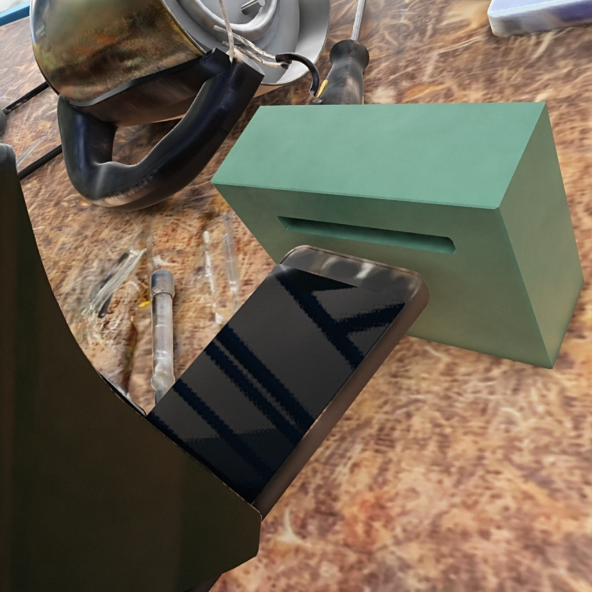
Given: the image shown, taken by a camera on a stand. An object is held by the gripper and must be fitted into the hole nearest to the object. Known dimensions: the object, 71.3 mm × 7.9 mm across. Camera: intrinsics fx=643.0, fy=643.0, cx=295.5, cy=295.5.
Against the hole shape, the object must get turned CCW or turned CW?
CW

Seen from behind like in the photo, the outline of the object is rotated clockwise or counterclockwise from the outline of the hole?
counterclockwise

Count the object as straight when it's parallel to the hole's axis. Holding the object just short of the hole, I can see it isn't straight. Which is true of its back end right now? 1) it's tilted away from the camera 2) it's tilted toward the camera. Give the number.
1

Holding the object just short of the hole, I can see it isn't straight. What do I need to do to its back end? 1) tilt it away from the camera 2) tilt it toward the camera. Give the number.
2

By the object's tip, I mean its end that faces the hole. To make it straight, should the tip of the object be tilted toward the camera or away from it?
The tip should be tilted 4° away from the camera.

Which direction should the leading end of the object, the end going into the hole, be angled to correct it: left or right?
left

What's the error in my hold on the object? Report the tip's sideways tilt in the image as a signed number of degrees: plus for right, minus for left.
11°

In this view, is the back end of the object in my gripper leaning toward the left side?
Yes

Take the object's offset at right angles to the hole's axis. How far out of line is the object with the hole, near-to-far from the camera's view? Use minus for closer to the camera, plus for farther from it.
+2.4 mm

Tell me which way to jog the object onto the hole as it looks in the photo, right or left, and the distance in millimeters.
Left, 5.1 millimeters

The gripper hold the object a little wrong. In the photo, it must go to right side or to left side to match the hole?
Left side
